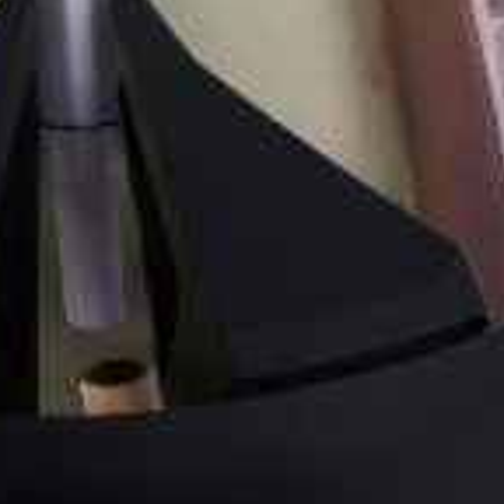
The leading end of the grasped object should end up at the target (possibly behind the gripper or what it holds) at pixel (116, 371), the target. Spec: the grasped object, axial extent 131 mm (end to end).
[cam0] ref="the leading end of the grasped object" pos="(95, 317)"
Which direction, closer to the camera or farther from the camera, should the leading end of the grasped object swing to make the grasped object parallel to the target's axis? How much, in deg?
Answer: Closer, 4°
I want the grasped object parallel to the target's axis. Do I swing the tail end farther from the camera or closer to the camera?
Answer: Farther
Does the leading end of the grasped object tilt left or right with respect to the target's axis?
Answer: Left
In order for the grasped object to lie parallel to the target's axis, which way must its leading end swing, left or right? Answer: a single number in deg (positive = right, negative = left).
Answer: 4
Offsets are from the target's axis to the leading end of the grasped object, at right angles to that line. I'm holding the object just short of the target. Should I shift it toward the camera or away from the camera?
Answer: I should shift it away from the camera.
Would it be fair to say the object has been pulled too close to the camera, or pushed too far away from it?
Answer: pulled
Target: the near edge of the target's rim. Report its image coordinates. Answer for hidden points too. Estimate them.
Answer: (119, 385)
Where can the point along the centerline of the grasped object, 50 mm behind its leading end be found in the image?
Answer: (75, 47)
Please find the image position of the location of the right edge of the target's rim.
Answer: (148, 367)
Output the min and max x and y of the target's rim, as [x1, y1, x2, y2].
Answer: [84, 358, 148, 385]
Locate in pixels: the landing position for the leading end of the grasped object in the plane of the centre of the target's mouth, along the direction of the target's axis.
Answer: (107, 380)
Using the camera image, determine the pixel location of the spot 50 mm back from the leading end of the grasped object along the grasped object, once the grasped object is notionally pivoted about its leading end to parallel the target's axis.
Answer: (55, 48)
